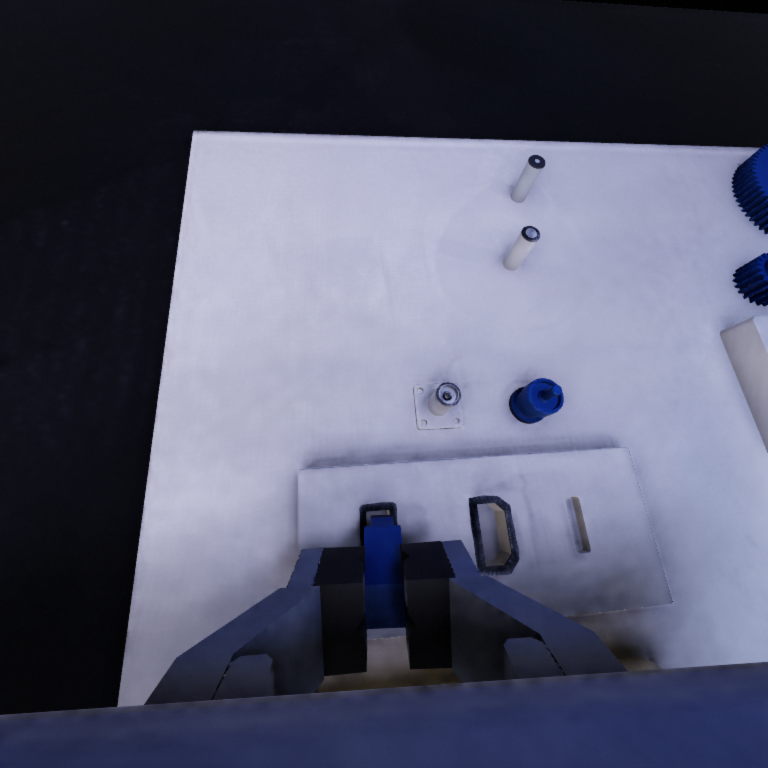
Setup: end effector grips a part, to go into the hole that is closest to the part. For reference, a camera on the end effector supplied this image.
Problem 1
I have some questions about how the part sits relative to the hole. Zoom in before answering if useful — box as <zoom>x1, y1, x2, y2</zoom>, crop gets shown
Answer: <zoom>310, 480, 450, 620</zoom>
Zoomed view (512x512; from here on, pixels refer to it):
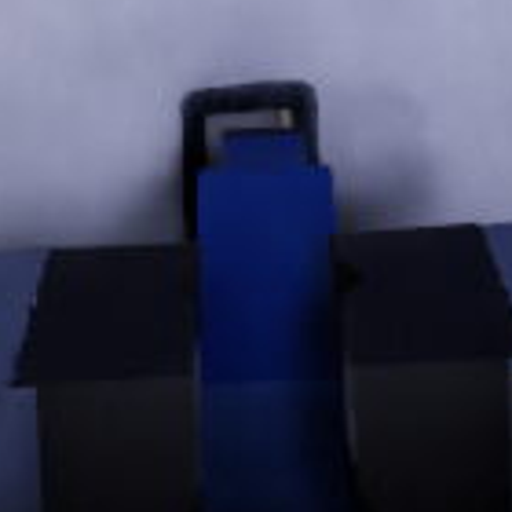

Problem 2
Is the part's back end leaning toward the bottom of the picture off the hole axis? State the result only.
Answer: yes

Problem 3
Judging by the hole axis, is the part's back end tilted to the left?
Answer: yes

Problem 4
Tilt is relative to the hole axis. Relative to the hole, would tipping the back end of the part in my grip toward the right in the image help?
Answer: Yes
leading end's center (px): [265, 241]
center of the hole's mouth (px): [256, 233]
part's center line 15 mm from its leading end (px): [269, 350]
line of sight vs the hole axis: 8°
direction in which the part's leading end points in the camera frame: [-0.02, -0.02, 1.00]

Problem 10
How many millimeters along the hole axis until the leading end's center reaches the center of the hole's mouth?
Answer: Unclear from nearly end-on: roughly 1 to 14 mm. A look from the side would help.
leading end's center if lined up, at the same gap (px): [262, 244]
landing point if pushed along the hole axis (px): [258, 231]
